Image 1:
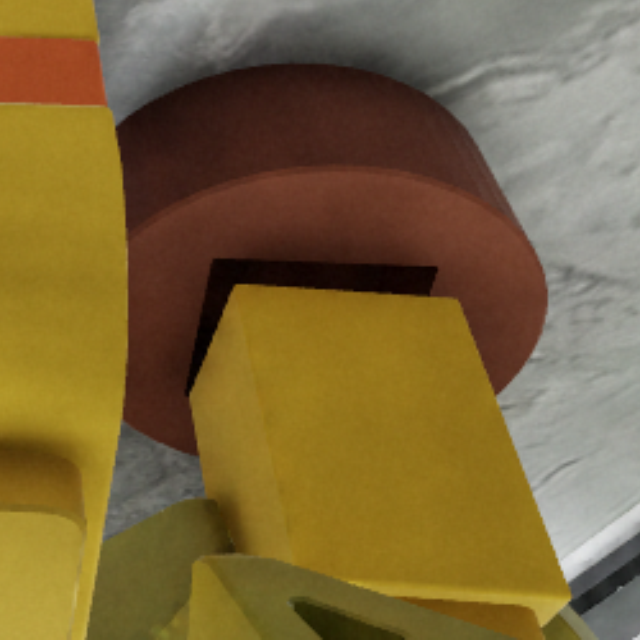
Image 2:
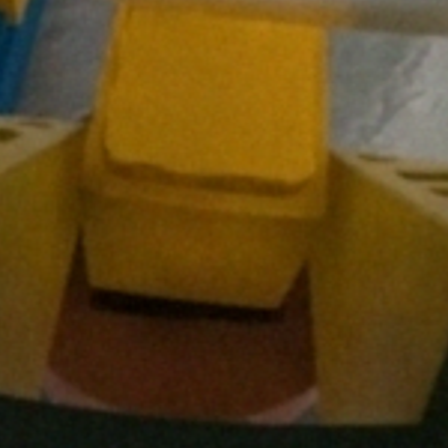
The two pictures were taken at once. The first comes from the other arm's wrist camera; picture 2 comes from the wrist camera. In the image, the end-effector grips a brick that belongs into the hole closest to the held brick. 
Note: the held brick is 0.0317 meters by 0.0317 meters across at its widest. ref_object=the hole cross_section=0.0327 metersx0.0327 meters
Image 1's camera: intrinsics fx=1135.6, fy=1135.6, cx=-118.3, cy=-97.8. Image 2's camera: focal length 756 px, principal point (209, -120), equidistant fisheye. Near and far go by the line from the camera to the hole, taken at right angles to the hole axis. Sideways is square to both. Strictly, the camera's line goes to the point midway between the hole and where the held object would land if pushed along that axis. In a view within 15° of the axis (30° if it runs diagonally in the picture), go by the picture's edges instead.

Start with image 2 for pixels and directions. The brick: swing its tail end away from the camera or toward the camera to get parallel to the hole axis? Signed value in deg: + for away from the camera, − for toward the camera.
6.9

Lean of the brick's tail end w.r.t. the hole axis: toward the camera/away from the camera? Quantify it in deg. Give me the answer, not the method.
toward, 6.9 degrees

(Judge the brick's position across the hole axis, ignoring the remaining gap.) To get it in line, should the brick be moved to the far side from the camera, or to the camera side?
To the camera side, 2.0 mm.

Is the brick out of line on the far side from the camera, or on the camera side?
On the far side from the camera, 2.0 mm.

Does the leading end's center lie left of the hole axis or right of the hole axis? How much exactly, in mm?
right, 0.1 mm

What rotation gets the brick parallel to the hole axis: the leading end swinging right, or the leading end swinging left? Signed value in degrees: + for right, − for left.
0.8

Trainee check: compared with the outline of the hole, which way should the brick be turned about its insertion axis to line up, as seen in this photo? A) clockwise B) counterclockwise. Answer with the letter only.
B

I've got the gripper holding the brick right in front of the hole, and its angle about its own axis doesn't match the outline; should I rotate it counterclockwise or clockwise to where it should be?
Rotate it 3.3° counterclockwise.
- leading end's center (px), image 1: (315, 350)
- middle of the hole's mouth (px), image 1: (304, 335)
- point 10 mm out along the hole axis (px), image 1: (322, 392)
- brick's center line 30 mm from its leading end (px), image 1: (373, 565)
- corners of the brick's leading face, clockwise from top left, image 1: (234, 282), (459, 298), (388, 410), (188, 396)
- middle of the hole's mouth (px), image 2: (190, 237)
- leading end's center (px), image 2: (193, 217)
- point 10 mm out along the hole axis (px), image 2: (194, 209)
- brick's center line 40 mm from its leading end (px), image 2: (214, 98)
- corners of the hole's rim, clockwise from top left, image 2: (109, 158), (278, 170), (283, 322), (89, 309)
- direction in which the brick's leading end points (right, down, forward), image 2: [-0.08, 0.76, 0.65]
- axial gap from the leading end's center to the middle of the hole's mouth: 4.2 mm
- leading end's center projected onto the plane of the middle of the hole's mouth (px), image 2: (192, 228)
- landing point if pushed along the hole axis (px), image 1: (308, 326)

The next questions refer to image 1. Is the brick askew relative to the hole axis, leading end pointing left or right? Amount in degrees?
right, 2.2 degrees

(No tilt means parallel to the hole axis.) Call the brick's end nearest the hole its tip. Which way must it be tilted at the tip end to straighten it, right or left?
left
